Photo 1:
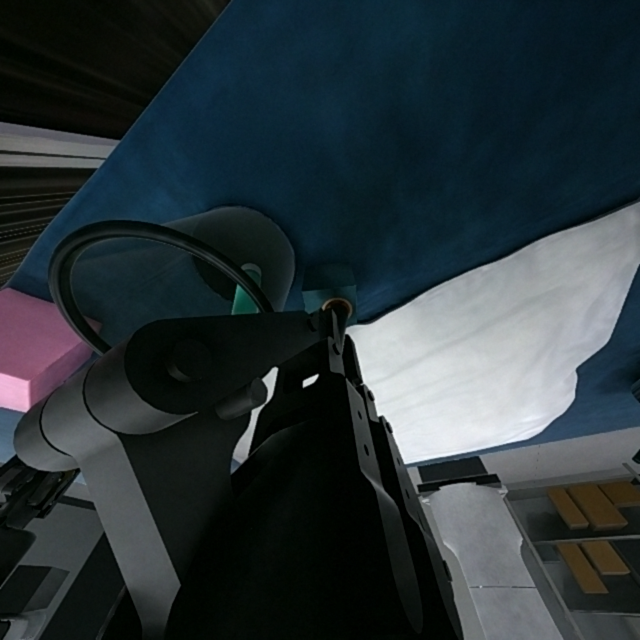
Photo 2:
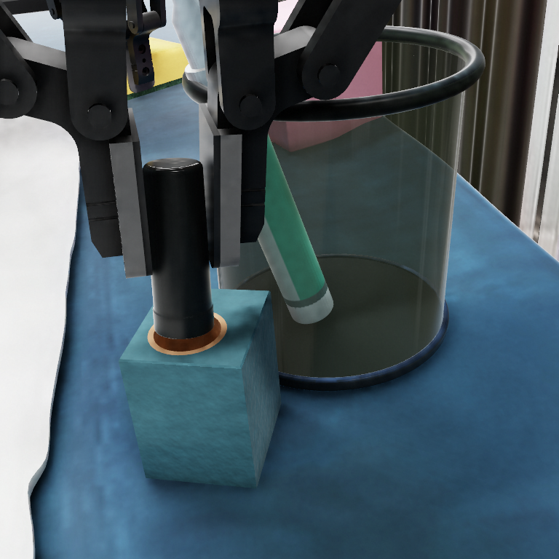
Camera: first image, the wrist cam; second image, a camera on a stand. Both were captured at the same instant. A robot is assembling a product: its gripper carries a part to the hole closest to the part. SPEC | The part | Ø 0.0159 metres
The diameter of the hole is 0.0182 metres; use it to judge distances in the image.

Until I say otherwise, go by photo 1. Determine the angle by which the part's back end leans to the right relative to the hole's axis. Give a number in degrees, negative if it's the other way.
-10.0
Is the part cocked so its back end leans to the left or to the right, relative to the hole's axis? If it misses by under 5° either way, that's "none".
left
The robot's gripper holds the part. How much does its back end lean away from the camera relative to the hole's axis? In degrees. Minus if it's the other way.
-1.3
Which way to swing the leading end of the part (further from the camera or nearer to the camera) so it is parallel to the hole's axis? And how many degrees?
nearer, 1.3°
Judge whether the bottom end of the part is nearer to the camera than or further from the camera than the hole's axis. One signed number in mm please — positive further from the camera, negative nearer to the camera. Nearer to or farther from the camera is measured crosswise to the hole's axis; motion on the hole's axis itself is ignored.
0.5
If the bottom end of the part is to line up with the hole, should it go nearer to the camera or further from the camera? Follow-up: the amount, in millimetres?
nearer, 0.5 mm
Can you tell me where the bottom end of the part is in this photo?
(337, 312)
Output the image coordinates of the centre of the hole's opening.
(337, 310)
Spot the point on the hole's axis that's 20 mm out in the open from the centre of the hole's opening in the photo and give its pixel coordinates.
(338, 328)
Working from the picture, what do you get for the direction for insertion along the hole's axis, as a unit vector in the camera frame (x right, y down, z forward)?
[0.02, -0.60, 0.80]
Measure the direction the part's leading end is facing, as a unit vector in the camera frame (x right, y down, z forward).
[0.19, -0.58, 0.79]
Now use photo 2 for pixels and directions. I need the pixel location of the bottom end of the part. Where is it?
(184, 326)
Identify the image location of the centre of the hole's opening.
(187, 331)
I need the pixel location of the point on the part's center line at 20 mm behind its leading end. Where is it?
(179, 256)
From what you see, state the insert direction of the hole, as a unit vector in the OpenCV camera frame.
[0.08, 0.86, 0.51]
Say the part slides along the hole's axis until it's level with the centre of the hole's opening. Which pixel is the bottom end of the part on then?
(185, 331)
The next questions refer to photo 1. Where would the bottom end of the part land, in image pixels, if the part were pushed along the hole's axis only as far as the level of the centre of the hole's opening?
(337, 311)
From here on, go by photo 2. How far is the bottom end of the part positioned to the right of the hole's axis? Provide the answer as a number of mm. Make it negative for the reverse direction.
-0.5
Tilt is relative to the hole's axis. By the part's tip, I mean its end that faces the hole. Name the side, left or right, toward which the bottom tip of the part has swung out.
left
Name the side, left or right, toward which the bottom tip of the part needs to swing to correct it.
right
